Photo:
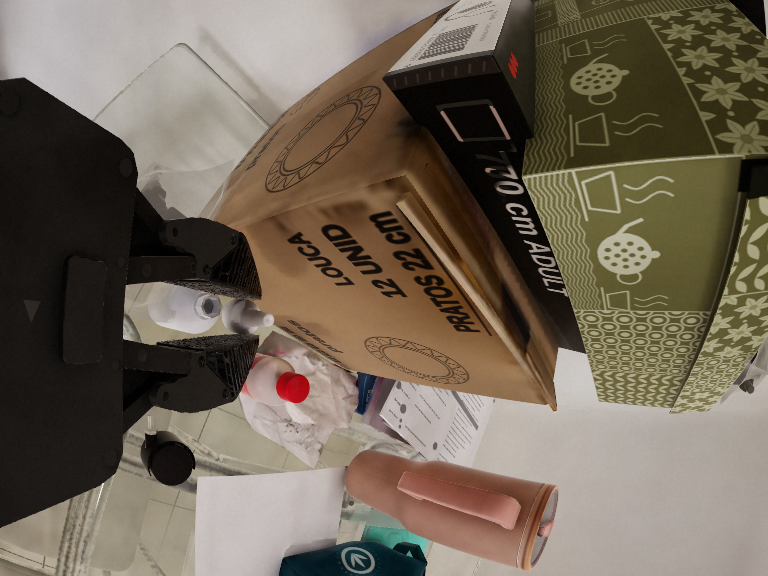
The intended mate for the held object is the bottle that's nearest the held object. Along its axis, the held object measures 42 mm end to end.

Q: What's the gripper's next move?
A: Swing the held object's tail end 4° away from the viewer, pivoting on its leading end. Move the held object 5.1 mm toward the top of the picture and 5.7 mm toward the viewer. Then push it straight on.
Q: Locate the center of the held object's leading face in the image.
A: [236, 316]
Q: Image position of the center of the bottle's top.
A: [211, 306]
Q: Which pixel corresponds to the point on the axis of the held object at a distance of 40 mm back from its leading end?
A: [267, 319]
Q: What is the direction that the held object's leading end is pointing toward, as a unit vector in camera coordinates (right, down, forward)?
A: [-0.71, 0.02, 0.71]
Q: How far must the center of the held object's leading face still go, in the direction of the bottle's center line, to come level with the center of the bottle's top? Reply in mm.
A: 25.4 mm
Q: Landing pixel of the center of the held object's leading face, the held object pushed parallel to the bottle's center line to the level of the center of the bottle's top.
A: [219, 314]
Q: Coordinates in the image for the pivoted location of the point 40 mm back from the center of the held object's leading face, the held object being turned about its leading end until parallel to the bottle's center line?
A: [273, 318]
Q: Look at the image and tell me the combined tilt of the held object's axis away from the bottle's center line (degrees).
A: 5°
